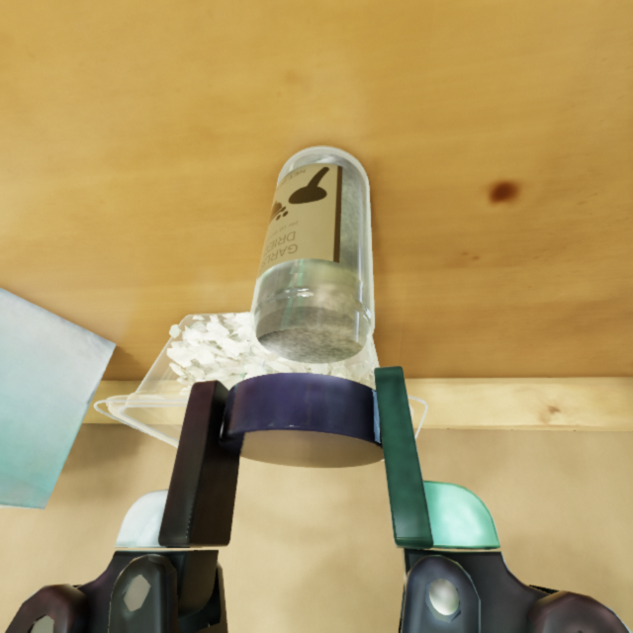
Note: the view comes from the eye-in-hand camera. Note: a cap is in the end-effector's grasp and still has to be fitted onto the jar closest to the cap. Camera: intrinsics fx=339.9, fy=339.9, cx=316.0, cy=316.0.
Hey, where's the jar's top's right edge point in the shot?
[366, 343]
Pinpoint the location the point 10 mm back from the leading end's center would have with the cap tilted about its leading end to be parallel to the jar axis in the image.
[304, 440]
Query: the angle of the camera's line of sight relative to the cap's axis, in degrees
71 degrees
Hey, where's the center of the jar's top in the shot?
[310, 339]
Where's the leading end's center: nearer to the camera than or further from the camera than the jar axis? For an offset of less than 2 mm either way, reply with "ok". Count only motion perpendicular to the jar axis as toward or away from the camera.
Nearer
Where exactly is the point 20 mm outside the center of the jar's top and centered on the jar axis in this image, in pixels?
[306, 397]
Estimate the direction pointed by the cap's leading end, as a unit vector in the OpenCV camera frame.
[0.05, -0.83, 0.55]
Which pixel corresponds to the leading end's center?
[307, 404]
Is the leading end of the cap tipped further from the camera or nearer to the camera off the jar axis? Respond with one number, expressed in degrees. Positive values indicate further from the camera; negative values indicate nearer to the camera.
-1
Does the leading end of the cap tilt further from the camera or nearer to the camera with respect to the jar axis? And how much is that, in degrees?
Nearer, 1 degree
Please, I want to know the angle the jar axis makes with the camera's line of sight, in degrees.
60 degrees
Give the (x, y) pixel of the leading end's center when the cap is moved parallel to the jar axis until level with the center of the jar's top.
[312, 334]
